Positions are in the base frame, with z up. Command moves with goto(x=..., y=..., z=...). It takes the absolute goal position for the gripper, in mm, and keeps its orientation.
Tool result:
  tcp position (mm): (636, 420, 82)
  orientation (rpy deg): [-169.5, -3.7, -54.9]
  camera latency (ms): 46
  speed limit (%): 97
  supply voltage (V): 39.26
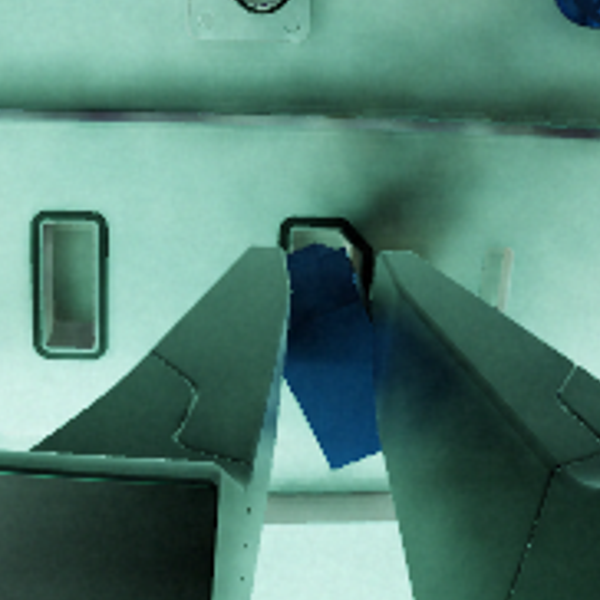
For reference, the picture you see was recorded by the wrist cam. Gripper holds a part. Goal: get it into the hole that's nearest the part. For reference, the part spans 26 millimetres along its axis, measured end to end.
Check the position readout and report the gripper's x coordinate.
636 mm
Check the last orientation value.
[-169.5, -3.7, -54.9]
